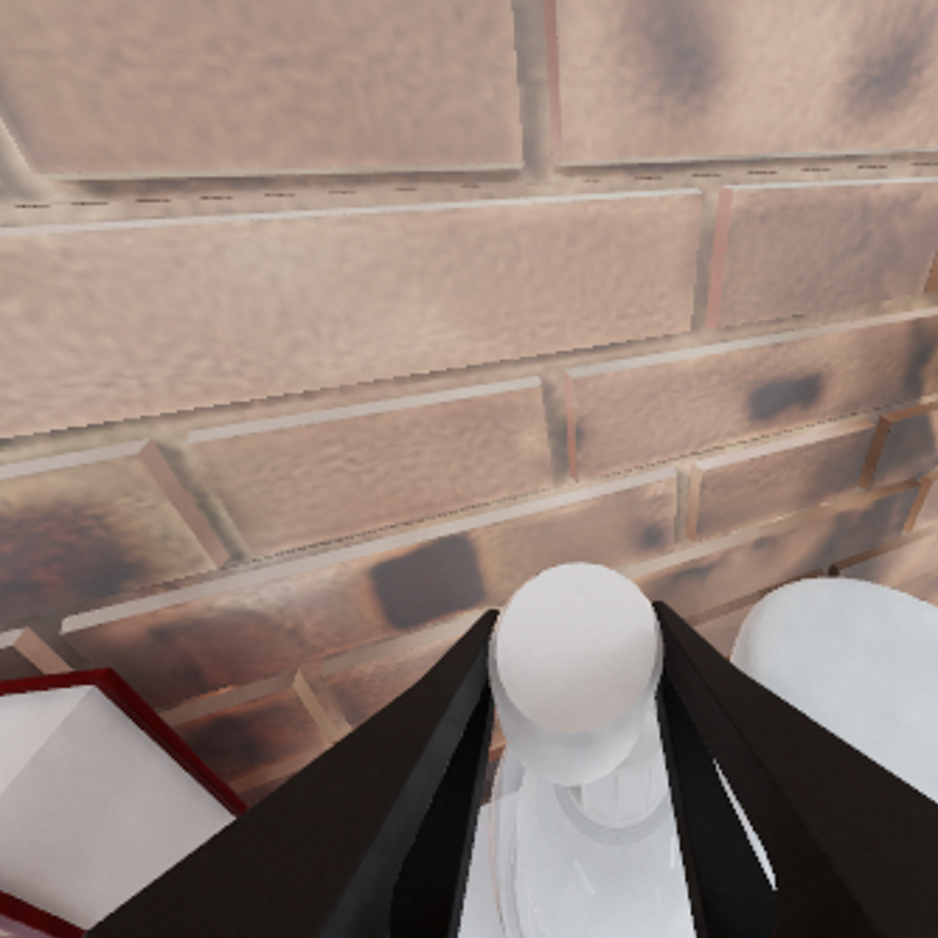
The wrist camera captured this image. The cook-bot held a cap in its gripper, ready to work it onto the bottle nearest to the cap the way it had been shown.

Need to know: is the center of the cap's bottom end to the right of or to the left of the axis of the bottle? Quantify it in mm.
left, 10 mm
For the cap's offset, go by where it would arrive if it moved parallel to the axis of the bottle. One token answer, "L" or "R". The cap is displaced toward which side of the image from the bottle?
L
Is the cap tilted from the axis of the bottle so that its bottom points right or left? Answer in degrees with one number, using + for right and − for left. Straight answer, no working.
-4
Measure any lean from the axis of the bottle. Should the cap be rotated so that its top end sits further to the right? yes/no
no
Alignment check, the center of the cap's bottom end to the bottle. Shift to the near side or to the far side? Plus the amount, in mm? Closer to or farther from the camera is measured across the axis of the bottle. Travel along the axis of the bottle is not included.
0 mm
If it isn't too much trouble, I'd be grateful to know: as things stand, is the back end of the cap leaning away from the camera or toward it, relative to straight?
Toward
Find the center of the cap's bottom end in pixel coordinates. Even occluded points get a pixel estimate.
(574, 690)
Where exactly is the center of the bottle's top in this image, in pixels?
(615, 702)
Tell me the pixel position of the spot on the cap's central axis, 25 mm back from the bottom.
(576, 646)
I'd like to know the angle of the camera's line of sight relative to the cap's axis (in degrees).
18°
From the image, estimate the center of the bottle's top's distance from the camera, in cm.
13.0 cm
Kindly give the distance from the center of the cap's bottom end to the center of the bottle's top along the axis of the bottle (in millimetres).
6 mm
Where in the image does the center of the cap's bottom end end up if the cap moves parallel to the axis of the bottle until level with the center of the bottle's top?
(575, 702)
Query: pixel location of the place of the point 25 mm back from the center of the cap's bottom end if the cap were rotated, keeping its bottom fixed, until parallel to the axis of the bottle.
(568, 624)
